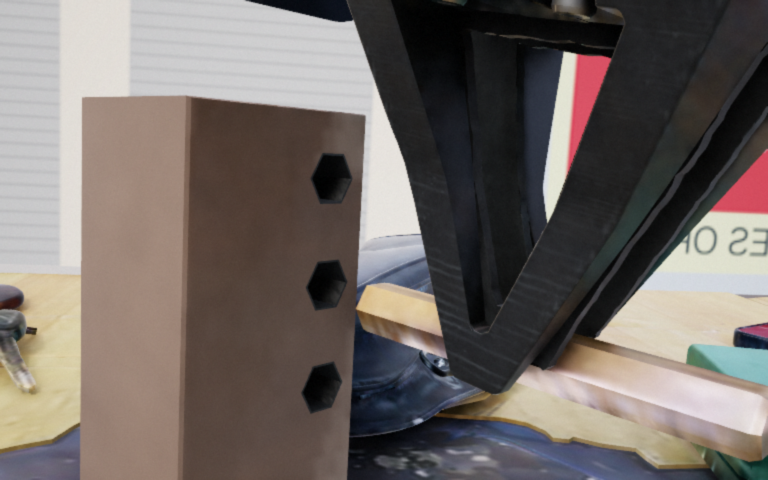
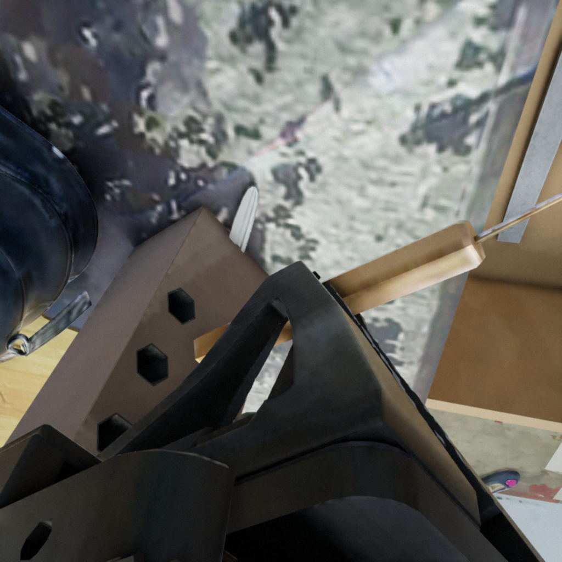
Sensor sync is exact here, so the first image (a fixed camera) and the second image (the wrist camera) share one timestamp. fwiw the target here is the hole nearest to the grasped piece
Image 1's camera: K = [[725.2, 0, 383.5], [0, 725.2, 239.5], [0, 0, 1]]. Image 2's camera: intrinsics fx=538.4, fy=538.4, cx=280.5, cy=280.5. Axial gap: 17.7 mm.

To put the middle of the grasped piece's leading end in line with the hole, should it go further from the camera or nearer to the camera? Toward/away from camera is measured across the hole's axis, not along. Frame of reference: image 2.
nearer
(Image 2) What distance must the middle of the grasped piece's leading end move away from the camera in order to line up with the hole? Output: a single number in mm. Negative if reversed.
-3.0
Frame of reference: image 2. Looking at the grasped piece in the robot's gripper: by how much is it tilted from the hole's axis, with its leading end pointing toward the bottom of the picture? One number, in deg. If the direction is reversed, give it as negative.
1
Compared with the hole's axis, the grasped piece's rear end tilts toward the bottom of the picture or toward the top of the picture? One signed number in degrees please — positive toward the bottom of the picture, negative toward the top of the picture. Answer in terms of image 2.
-1
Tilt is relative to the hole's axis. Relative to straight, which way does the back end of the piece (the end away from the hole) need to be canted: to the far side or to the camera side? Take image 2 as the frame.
Camera side
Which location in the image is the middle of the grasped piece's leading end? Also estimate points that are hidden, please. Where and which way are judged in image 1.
(371, 304)
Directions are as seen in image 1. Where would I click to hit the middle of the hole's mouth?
(327, 284)
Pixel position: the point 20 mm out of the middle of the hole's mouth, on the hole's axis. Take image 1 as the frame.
(391, 300)
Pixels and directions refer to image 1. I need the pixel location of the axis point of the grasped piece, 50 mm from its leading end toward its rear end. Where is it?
(588, 370)
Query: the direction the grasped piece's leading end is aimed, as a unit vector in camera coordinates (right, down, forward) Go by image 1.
[-0.73, -0.16, 0.66]
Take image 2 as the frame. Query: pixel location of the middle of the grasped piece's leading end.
(204, 353)
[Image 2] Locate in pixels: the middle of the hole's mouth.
(152, 364)
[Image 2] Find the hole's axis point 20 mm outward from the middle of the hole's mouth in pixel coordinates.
(199, 345)
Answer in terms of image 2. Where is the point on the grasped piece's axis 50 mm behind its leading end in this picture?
(357, 288)
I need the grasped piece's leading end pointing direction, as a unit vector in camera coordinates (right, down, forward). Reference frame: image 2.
[-0.77, 0.37, 0.52]
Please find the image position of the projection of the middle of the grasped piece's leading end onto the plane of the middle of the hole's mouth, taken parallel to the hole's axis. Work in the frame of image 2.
(163, 369)
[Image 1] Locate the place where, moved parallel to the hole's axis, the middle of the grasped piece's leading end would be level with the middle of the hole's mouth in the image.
(314, 290)
